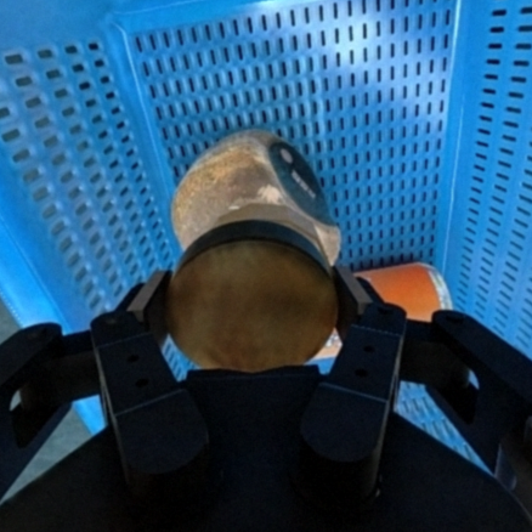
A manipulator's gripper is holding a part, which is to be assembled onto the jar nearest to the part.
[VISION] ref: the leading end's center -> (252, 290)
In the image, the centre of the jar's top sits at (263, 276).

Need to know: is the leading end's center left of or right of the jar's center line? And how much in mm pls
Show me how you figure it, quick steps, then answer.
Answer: Leading end at (252, 290), jar at (263, 276)
Gap along the axis ≈ 7.6 mm
Pushed straight on, it lands at (252, 278)
Its miss has a component of 11.8 px left
Scale that way ≈ 2.29 px/mm
Offset = 11.8 / 2.29 = 5.2 mm
Answer: Left, 5.2 mm
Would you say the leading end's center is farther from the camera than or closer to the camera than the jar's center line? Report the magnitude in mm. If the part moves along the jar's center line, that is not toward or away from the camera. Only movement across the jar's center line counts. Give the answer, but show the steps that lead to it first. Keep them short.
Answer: Leading end at (252, 290), jar at (263, 276)
Gap along the axis ≈ 7.6 mm
Pushed straight on, it lands at (252, 278)
Its miss has a component of 1.3 px farther from the camera
Scale that way ≈ 1.84 px/mm
Offset = 1.3 / 1.84 = 0.7 mm
Answer: Farther, 0.7 mm
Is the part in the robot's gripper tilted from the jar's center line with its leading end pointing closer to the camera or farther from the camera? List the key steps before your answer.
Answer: Leading end at (252, 290)
10 mm back along its center line: (252, 304)
If it were straight, that would be at (252, 306)
The difference has a component of 1.6 px closer to the camera
At about 1.95 px/mm, that's 1.6 / 1.95 = 0.8 mm
Its tail end leans asin(0.8 / 10) = 5° that way, so its leading end points farther from the camera
Answer: Farther
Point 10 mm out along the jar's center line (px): (264, 291)
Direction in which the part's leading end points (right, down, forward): [-0.06, -0.39, 0.92]
